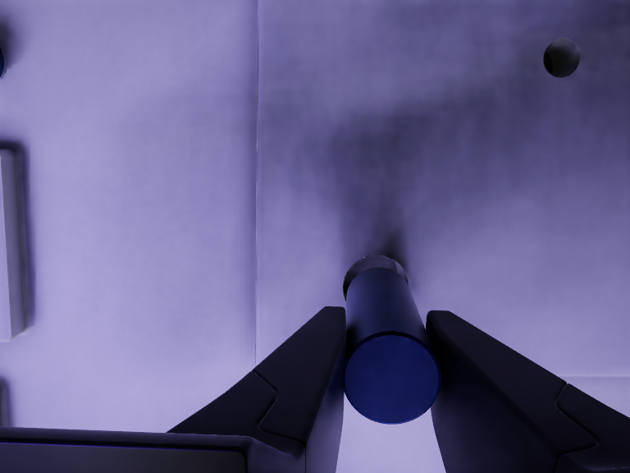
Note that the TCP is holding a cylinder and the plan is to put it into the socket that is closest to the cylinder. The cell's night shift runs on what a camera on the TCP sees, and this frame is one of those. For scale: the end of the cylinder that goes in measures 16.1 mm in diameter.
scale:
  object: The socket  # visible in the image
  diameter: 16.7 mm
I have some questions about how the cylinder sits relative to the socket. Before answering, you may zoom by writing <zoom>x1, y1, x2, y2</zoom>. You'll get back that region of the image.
<zoom>280, 200, 500, 420</zoom>
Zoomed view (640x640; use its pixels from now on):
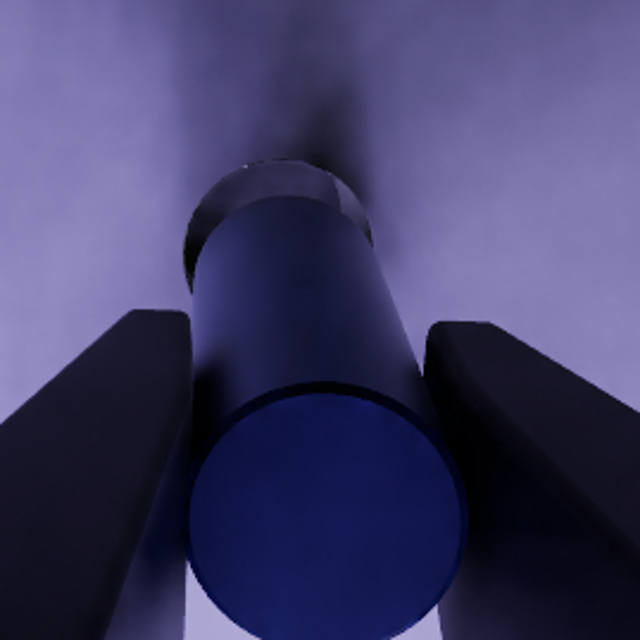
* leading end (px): [286, 285]
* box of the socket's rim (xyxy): [184, 162, 371, 345]
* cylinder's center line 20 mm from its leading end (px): [298, 358]
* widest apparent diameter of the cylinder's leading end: 187 px
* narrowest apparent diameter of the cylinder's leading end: 180 px
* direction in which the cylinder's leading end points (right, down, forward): [0.07, -0.16, 0.99]
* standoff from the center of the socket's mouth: 4.8 mm
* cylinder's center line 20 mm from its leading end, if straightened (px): [331, 357]
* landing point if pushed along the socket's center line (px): [278, 271]
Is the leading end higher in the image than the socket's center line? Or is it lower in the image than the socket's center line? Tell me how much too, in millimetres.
1.6 mm lower
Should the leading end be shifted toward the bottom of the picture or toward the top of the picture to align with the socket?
up
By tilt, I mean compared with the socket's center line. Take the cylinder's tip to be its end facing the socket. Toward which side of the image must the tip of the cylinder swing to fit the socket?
Left
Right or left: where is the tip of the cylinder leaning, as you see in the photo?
right
